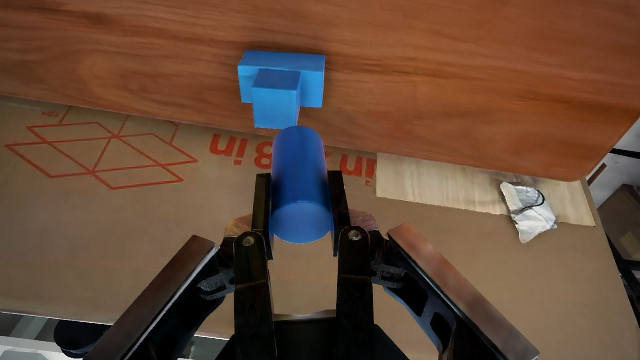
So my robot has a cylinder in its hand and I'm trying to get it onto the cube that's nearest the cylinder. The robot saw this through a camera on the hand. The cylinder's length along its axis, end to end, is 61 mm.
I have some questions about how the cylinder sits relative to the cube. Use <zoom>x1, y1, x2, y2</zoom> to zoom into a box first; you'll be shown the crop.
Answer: <zoom>230, 60, 450, 280</zoom>
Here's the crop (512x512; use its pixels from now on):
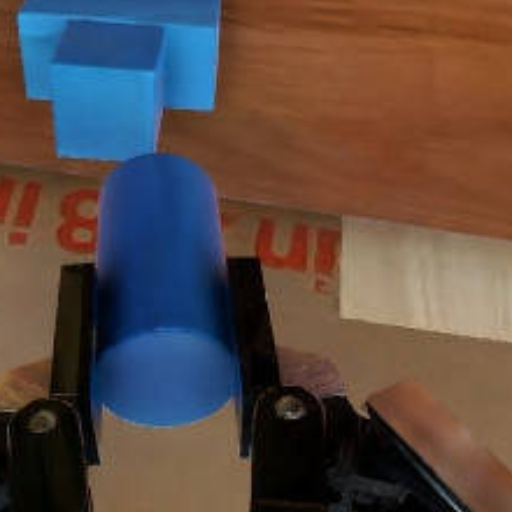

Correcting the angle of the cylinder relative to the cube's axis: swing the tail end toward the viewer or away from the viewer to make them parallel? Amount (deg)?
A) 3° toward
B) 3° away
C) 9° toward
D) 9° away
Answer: B

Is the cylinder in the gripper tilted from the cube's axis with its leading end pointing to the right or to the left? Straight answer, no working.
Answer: left

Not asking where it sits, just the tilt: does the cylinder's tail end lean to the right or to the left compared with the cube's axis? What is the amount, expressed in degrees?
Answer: right, 7°

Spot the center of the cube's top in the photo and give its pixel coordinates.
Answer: [103, 116]

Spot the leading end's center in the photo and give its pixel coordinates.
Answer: [158, 201]

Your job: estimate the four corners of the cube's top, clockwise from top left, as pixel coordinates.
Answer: [47, 63], [155, 72], [154, 165], [55, 157]

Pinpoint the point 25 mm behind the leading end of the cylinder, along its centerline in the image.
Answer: [160, 264]

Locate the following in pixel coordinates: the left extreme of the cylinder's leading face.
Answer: [99, 191]

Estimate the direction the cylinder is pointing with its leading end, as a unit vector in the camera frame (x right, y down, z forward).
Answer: [-0.07, -0.66, 0.75]

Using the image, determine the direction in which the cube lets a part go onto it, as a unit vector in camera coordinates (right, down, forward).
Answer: [0.06, -0.67, 0.74]

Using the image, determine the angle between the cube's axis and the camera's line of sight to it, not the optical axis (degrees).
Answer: 33°

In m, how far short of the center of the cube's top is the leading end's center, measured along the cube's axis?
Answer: 0.0337 m

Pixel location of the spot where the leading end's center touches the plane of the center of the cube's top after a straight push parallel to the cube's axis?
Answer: [170, 129]

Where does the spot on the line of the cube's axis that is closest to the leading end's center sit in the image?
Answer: [82, 186]
